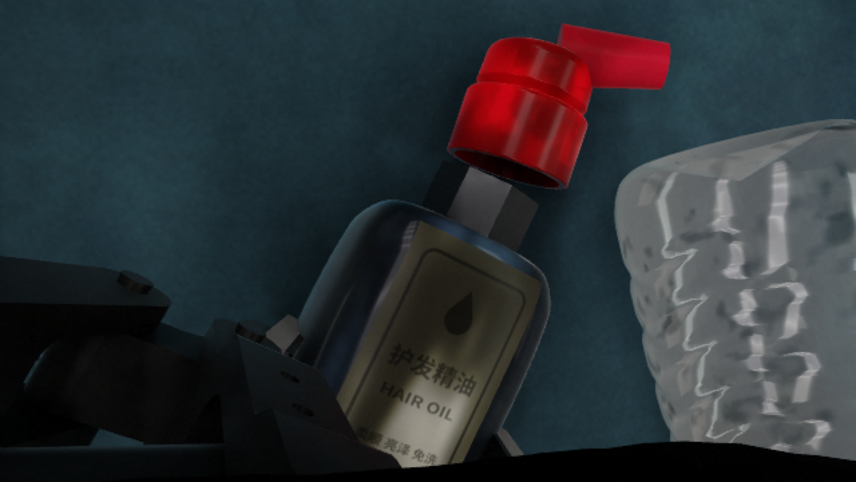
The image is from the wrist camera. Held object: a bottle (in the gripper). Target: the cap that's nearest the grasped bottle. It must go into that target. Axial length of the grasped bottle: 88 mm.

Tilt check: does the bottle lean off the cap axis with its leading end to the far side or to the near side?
Far side
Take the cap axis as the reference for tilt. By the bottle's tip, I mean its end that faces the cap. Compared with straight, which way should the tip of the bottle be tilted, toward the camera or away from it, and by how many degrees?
Toward the camera, 3°
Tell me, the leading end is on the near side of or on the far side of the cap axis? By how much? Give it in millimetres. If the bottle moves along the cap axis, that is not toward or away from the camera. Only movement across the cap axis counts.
8.7 mm to the near side
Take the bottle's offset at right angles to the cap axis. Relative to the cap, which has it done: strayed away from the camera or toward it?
toward
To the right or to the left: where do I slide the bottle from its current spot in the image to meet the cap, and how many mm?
To the right, 2.4 mm
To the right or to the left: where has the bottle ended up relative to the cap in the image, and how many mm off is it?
To the left, 2.4 mm
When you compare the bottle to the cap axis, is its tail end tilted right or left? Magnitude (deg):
7° left
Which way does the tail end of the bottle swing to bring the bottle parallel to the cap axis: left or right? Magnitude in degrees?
7° right
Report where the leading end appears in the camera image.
(490, 186)
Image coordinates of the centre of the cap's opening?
(506, 169)
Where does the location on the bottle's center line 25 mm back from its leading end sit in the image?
(444, 281)
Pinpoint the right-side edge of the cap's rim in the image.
(559, 186)
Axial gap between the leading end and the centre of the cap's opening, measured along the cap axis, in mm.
6.4 mm
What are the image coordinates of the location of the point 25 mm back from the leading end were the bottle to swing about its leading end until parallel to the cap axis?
(456, 286)
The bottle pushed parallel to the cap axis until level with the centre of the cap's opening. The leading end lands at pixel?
(498, 160)
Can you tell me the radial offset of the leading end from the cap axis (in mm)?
9.1
